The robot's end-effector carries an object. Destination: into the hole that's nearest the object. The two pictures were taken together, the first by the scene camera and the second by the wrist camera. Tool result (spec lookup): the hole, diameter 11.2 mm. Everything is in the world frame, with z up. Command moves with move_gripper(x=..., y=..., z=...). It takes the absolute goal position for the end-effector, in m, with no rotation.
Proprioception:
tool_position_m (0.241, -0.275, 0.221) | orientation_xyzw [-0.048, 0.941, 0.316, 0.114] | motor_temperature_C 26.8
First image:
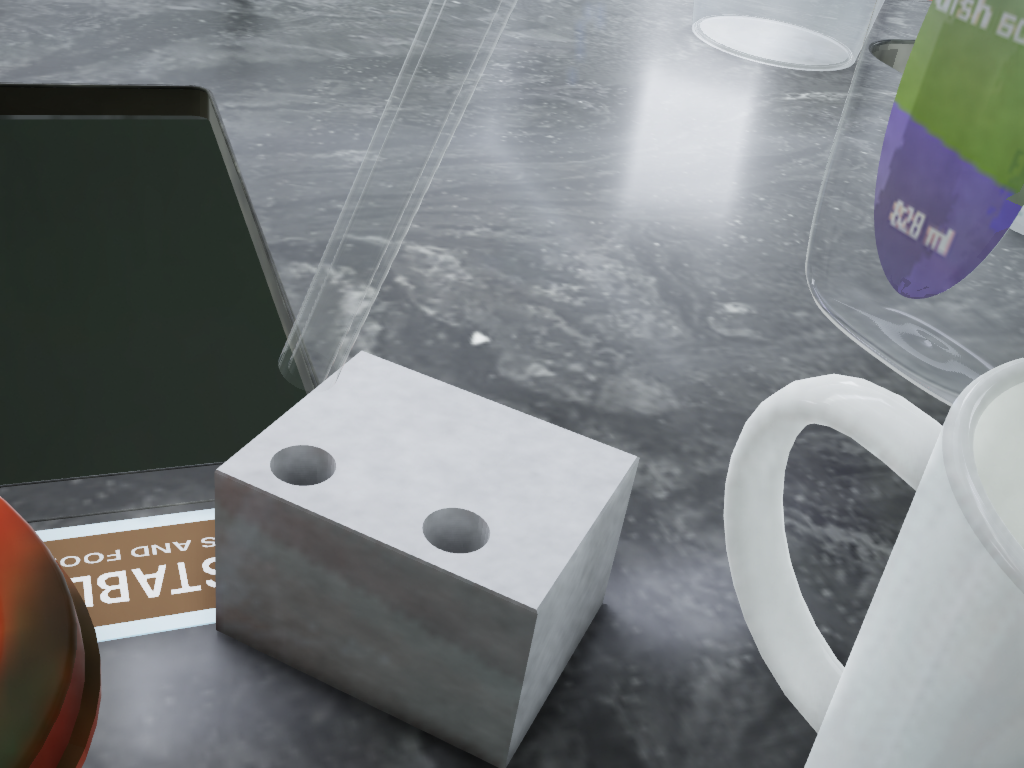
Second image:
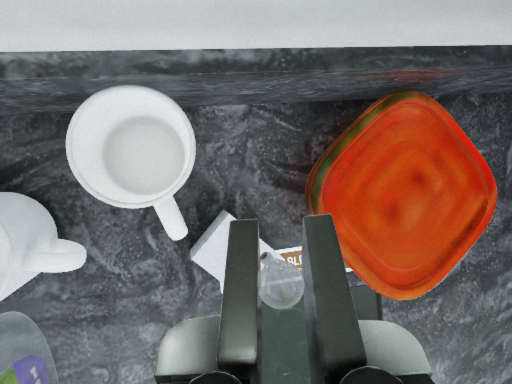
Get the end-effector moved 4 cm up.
move_gripper(x=0.241, y=-0.275, z=0.261)
